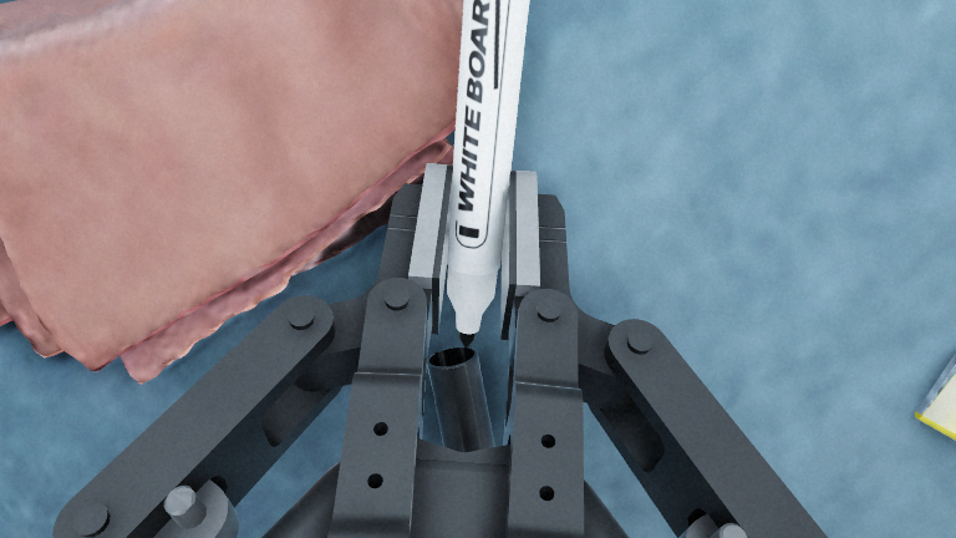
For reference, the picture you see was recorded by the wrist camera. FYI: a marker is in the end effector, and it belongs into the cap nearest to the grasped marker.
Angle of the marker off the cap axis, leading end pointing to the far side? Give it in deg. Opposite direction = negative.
15
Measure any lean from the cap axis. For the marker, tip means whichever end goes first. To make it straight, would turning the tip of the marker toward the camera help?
Yes
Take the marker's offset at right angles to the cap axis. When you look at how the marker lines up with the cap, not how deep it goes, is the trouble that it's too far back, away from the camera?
No
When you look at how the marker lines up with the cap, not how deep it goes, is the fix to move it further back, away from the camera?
Yes
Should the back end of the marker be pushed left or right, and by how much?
Left, 13°
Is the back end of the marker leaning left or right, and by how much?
Right, 13°
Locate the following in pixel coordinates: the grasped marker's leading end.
(466, 345)
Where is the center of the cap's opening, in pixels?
(451, 356)
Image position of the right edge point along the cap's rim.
(474, 352)
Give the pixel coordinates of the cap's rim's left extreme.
(429, 361)
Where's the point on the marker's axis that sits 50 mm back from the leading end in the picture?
(481, 176)
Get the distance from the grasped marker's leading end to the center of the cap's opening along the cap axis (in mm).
3.5 mm
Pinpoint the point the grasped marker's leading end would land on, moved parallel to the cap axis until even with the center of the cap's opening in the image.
(468, 357)
